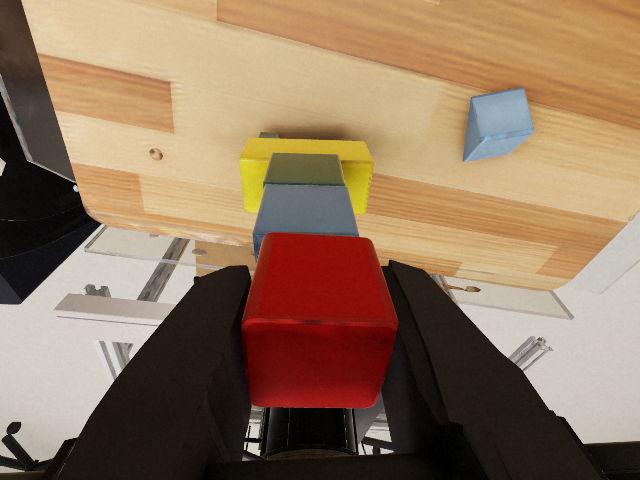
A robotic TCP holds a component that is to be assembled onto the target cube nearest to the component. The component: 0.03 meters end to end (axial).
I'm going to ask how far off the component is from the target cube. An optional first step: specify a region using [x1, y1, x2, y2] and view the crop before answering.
[160, 140, 440, 420]
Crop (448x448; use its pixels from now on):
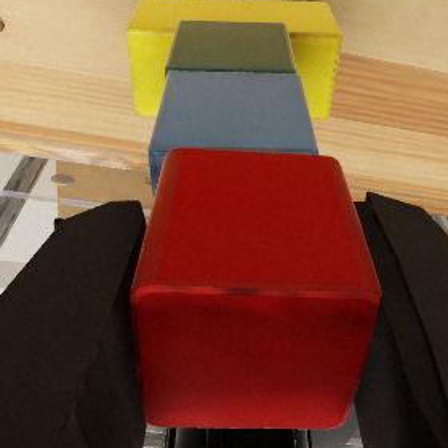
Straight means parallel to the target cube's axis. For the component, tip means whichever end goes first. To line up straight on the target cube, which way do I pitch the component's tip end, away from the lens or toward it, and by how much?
Toward the lens, 4°
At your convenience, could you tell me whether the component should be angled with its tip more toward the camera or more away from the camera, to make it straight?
Toward
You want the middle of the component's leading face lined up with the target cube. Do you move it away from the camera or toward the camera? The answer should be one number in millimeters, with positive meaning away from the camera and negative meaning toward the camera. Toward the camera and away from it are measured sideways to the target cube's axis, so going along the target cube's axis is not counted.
0.7
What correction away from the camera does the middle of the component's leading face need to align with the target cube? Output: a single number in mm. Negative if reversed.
0.7
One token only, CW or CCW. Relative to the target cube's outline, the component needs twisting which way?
CCW
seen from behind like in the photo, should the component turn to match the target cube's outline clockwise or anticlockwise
anticlockwise
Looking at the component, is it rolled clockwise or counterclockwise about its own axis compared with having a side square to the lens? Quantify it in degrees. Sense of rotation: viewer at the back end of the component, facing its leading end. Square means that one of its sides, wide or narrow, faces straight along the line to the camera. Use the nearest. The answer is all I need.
6 degrees clockwise
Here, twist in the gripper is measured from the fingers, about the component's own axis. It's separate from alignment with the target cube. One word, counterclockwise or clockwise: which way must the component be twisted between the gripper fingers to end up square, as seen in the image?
counterclockwise
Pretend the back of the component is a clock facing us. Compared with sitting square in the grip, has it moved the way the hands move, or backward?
It has moved the way the hands move, 6°.
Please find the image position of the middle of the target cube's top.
(233, 214)
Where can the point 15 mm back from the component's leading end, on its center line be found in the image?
(250, 280)
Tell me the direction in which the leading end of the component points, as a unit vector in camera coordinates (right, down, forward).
[-0.03, -0.54, 0.84]
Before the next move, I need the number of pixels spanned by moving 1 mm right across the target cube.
5.5
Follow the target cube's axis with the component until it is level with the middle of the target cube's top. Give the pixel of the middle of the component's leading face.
(248, 211)
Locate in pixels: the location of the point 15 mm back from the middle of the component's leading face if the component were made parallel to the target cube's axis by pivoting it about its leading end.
(250, 285)
